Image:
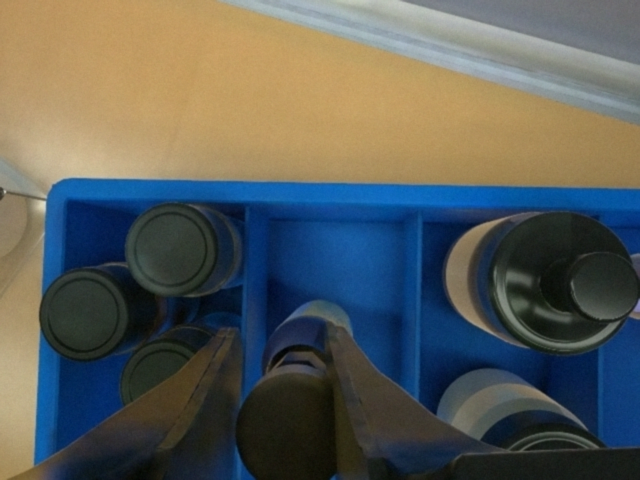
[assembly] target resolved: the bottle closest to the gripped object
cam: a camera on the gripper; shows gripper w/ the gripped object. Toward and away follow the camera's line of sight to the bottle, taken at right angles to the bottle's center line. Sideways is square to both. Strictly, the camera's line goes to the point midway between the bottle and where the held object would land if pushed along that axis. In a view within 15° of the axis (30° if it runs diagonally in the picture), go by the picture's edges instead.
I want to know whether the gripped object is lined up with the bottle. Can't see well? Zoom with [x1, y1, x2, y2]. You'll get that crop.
[190, 280, 390, 480]
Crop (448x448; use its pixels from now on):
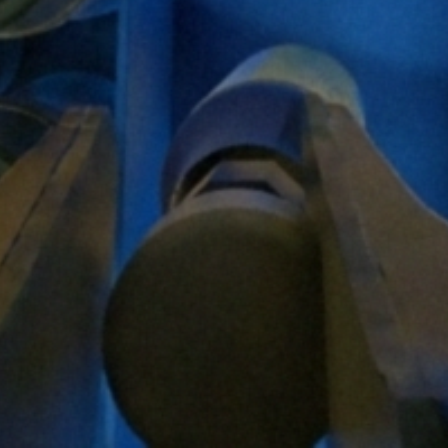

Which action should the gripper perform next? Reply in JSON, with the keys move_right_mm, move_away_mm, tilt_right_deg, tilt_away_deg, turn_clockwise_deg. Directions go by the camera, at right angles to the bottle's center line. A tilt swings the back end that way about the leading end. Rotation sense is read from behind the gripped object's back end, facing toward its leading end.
{"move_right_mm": -2.2, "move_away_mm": 1.4, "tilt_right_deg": -3, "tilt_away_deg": 7, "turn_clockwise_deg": 0}

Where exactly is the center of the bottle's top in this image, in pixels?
[237, 250]

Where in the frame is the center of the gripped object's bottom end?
[235, 304]

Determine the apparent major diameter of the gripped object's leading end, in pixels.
236 px

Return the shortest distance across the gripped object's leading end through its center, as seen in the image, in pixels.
226 px

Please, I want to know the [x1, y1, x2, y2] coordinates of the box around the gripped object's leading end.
[121, 188, 349, 424]

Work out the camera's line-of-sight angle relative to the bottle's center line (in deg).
15.4 deg

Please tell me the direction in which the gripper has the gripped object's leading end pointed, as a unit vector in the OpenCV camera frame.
[-0.03, 0.13, 0.99]

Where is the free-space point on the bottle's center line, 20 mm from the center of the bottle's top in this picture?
[221, 291]

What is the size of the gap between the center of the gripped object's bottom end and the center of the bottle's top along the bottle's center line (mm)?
27.0 mm

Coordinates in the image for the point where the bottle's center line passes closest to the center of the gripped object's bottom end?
[214, 308]

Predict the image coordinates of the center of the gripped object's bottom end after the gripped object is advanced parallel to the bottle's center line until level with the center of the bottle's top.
[255, 247]
